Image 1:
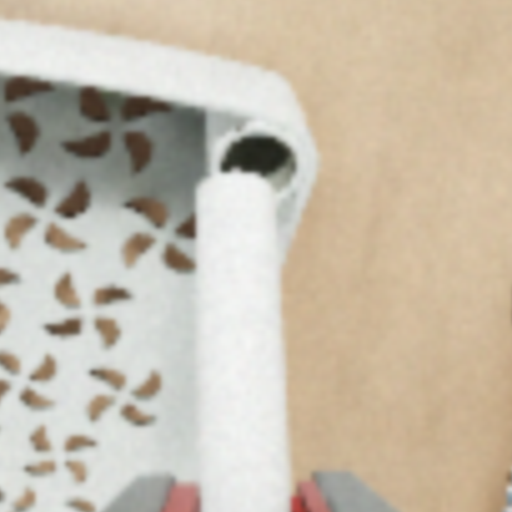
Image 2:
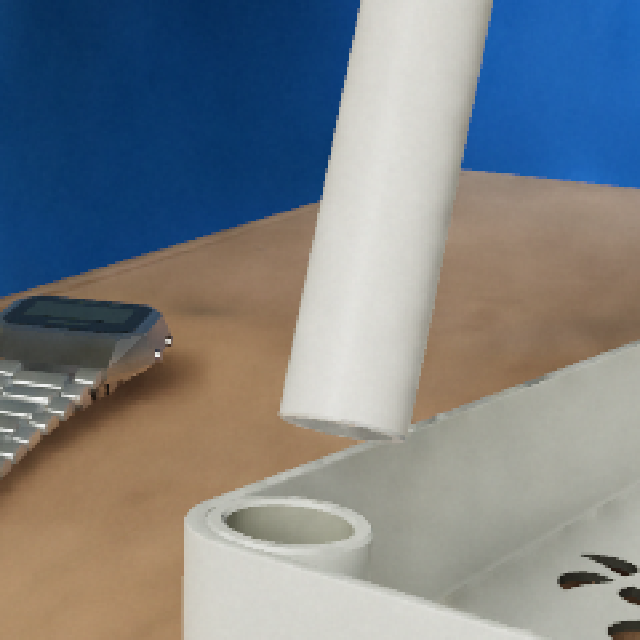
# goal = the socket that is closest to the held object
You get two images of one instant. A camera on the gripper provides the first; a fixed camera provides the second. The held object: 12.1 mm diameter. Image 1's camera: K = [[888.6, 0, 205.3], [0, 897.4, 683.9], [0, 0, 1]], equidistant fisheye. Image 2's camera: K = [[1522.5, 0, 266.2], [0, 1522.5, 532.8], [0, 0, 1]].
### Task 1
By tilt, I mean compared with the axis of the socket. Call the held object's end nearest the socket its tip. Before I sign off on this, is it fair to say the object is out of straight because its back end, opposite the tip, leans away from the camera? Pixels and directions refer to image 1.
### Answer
Yes

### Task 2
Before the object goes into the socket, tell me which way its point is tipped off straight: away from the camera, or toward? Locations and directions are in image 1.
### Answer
Toward

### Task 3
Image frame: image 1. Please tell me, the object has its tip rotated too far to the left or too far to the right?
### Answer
Too far to the right.
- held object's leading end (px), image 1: (234, 195)
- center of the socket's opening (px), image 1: (258, 168)
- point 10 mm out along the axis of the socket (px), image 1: (262, 194)
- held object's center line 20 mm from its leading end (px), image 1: (238, 298)
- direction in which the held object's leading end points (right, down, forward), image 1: [-0.01, -0.99, 0.17]
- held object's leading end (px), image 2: (342, 430)
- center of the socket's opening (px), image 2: (290, 521)
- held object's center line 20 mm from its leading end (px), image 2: (383, 220)
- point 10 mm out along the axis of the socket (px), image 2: (298, 420)
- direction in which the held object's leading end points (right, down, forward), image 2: [-0.19, 0.98, -0.04]
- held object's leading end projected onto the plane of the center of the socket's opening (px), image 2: (333, 528)
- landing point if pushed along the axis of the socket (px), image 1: (232, 170)
